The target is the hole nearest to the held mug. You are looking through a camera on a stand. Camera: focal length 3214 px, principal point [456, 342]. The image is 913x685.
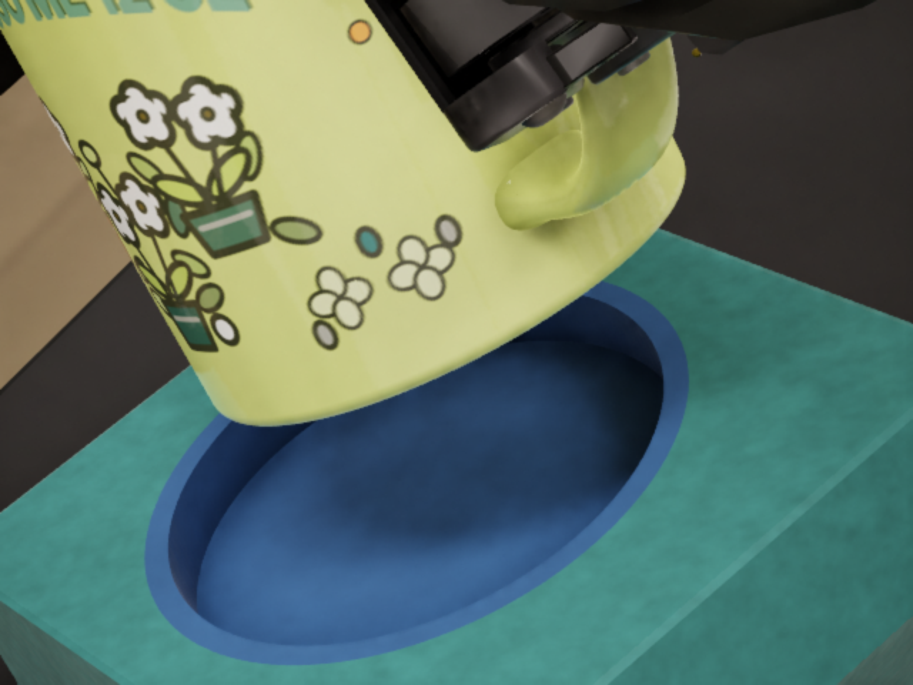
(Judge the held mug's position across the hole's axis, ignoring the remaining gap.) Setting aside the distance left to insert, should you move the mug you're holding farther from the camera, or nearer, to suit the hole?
Nearer

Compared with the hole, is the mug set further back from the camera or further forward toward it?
Further back

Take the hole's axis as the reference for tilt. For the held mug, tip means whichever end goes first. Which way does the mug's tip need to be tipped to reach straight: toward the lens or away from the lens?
Away from the lens, by 15°.

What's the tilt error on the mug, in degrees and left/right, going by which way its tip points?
2° right

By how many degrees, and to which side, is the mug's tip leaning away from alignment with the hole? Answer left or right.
2 degrees, right

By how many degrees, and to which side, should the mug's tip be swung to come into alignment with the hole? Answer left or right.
2 degrees, left

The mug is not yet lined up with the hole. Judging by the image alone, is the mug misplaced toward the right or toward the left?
Toward the right
